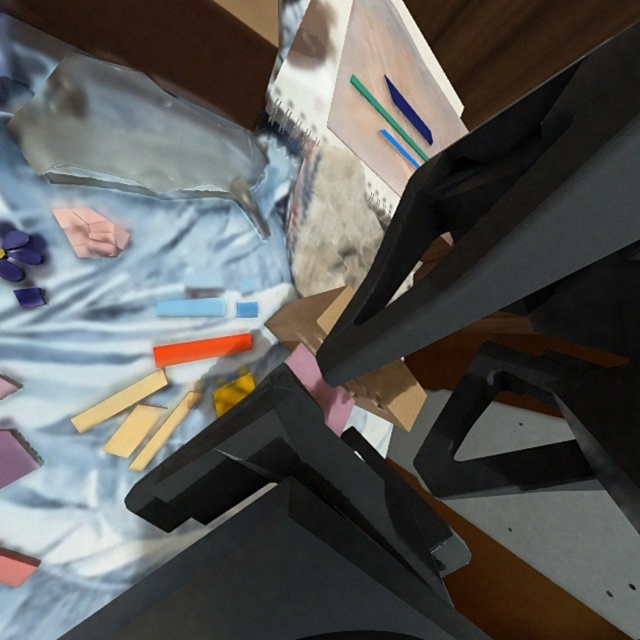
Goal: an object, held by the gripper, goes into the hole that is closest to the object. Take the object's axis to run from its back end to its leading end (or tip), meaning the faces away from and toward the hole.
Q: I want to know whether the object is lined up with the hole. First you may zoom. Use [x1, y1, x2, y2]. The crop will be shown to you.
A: [260, 310, 390, 440]
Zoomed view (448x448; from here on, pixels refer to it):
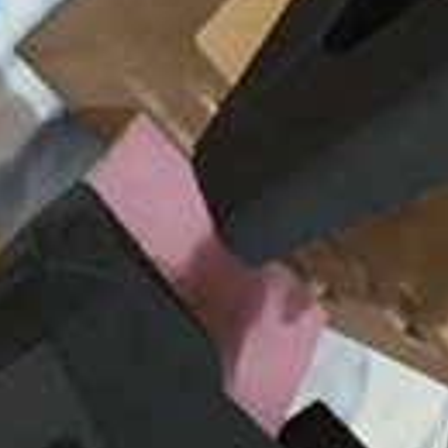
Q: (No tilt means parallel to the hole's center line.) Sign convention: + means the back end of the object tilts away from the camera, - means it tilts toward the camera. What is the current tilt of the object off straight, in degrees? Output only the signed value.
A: -14
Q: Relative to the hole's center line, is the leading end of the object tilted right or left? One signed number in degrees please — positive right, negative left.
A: -6
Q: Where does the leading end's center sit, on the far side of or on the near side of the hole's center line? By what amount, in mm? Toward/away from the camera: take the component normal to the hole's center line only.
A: Can't tell exactly from this view: somewhere between 5.0 mm to the near side and 9.0 mm to the far side. I'd look again from closer, or from another side.
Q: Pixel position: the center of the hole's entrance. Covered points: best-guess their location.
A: [243, 204]
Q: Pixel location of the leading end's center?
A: [236, 217]
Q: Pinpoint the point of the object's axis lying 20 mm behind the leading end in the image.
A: [193, 291]
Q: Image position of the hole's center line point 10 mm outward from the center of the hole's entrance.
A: [217, 239]
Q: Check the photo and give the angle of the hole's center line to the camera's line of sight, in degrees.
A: 75°
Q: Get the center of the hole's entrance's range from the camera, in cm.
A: 16.6 cm
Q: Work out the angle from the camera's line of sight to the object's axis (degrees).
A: 63°
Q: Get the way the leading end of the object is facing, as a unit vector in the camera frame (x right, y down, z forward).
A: [0.48, -0.62, 0.61]
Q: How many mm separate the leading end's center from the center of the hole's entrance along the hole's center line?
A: 3.1 mm
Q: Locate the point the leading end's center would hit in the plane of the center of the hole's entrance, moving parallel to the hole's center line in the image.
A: [244, 207]
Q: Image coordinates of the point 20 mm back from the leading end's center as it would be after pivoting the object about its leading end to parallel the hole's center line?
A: [181, 289]
